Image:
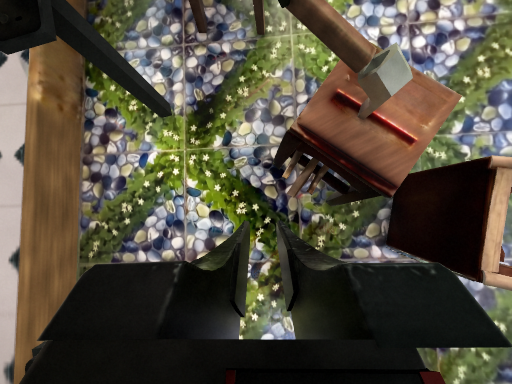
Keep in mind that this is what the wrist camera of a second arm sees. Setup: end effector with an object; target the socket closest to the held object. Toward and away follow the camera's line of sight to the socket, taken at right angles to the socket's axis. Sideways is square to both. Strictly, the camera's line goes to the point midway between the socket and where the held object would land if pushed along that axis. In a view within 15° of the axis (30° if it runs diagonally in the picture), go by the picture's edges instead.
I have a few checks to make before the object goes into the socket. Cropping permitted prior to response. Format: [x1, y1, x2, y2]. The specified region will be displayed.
[260, 0, 400, 140]
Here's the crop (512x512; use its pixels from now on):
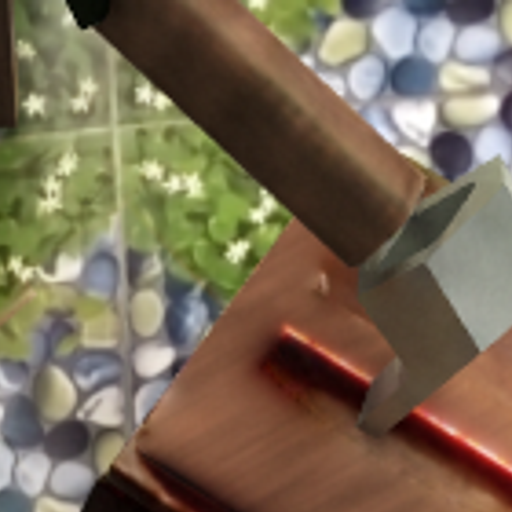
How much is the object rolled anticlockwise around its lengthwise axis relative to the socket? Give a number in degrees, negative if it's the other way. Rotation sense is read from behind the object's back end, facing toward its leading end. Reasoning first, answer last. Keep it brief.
Across its leading end, its midline runs from (365, 254) to (420, 201)
Matched to the socket, that would run from (368, 249) to (416, 206)
So it's rolled about 15° anticlockwise
=> 15
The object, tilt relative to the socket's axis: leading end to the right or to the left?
Right
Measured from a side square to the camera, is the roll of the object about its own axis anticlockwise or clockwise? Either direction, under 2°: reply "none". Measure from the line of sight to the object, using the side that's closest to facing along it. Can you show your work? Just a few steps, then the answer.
Across its leading end, its midline runs from (365, 254) to (420, 201)
Square to the camera, that would run from (363, 259) to (421, 196)
So it's rolled about 27° clockwise
=> Clockwise
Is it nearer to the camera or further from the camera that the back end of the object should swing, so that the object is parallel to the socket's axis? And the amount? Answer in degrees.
9° nearer
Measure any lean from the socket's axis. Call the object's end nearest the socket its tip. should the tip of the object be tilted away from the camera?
yes
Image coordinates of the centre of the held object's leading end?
(391, 229)
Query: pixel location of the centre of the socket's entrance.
(423, 229)
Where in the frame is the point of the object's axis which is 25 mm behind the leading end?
(345, 185)
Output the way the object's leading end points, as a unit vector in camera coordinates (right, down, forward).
[0.81, 0.57, 0.14]
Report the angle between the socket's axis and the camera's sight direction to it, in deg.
70
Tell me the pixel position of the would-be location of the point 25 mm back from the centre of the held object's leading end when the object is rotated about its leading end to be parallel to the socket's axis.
(357, 175)
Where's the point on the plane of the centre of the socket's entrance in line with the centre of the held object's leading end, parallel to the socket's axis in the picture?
(402, 246)
